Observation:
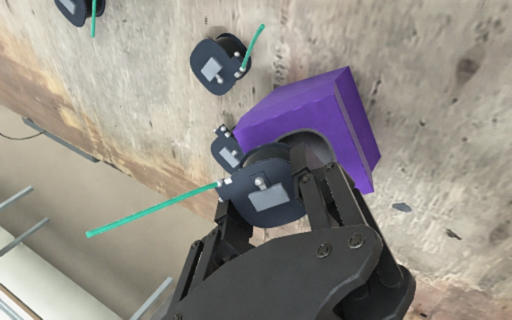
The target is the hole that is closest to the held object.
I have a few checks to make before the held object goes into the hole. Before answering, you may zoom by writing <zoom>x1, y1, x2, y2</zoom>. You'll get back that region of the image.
<zoom>180, 60, 370, 250</zoom>
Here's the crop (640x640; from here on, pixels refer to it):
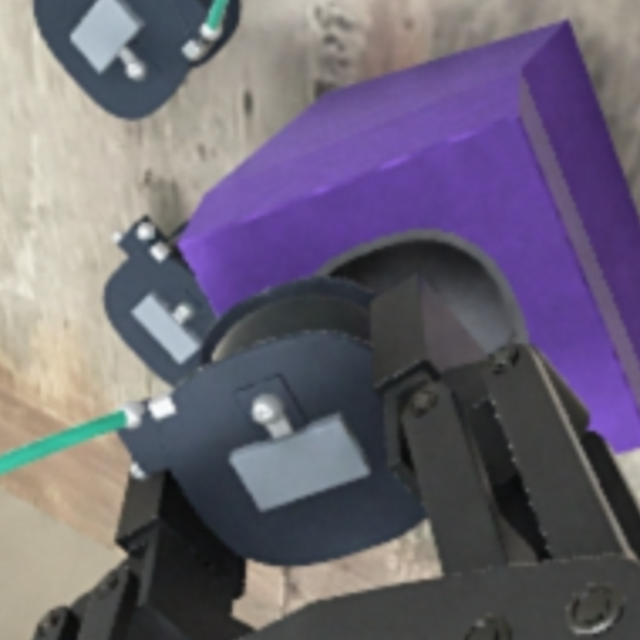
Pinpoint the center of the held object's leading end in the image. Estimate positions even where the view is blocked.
[312, 374]
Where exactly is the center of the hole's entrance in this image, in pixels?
[412, 333]
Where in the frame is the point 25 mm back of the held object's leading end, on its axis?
[298, 474]
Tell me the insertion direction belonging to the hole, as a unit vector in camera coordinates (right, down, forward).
[0.19, -0.50, 0.84]
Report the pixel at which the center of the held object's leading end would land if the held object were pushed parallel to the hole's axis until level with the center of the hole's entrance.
[333, 303]
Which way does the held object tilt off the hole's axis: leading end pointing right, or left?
left
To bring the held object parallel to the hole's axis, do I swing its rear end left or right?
left
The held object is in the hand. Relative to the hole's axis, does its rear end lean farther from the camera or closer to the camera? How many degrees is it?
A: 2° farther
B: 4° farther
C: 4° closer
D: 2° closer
D
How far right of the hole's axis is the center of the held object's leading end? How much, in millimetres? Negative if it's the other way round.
-13.5
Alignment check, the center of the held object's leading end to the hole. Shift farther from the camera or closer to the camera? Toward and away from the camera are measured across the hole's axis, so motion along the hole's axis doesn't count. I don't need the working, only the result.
farther
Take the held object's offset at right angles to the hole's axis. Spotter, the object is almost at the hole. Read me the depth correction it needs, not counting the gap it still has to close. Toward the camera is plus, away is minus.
-2.2 mm
